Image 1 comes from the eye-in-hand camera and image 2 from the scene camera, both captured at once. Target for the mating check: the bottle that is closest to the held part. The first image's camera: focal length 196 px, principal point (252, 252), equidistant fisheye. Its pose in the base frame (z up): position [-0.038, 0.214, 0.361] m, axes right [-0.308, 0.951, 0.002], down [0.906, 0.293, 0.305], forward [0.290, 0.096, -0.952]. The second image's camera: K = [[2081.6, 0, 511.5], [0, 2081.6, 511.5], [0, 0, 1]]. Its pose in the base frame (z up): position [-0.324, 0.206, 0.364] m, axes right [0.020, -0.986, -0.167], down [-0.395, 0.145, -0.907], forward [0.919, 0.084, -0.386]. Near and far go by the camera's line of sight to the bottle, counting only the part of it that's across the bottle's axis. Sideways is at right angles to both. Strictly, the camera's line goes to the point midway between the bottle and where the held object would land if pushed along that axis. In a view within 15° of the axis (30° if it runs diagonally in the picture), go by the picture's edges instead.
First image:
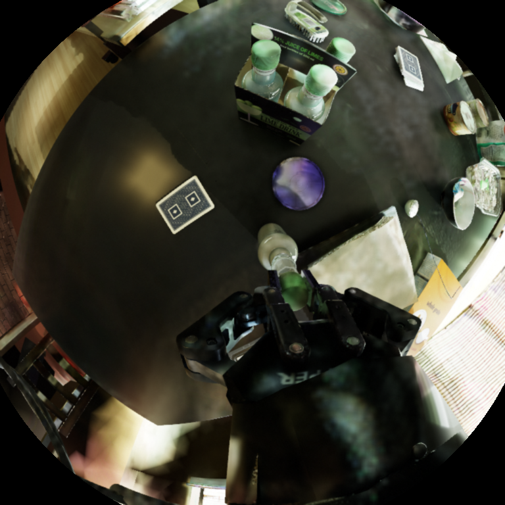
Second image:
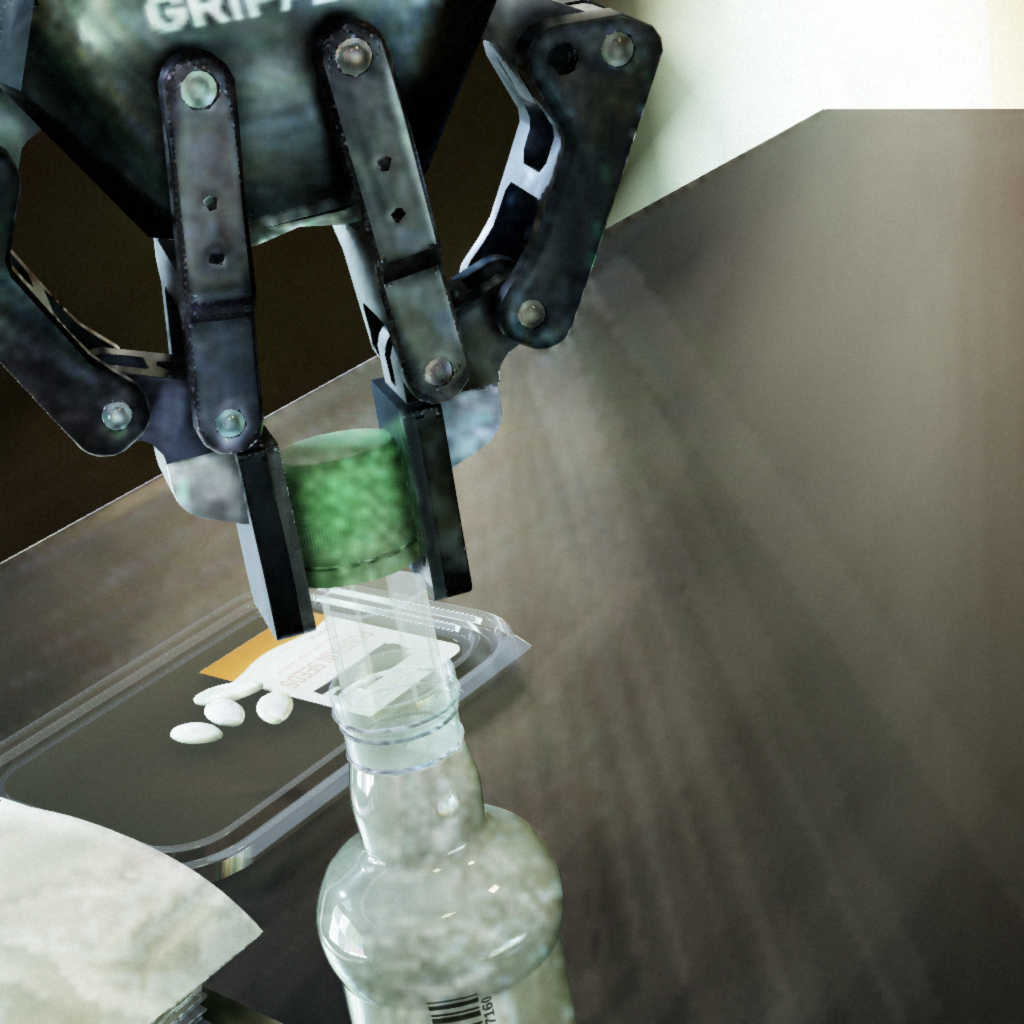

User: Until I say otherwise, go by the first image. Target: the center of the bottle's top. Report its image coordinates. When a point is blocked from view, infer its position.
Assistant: (287, 276)
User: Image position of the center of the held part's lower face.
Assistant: (289, 283)
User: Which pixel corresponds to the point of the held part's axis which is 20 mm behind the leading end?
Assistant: (293, 297)
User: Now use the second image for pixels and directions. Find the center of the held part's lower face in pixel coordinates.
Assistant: (355, 564)
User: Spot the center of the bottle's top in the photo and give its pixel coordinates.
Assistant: (373, 593)
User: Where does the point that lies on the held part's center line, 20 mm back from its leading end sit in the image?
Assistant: (333, 461)
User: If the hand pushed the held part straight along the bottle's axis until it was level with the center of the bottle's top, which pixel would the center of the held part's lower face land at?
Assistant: (360, 586)
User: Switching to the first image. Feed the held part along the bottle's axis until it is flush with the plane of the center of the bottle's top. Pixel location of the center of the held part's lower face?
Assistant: (288, 281)
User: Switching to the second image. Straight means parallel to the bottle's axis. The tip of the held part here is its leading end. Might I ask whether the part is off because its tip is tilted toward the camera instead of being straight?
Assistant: Yes
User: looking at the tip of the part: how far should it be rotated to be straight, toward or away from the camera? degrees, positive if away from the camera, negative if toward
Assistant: +6°
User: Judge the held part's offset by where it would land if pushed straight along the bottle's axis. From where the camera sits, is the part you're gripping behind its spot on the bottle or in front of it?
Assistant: Behind
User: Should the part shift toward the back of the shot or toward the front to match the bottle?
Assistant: Toward the front
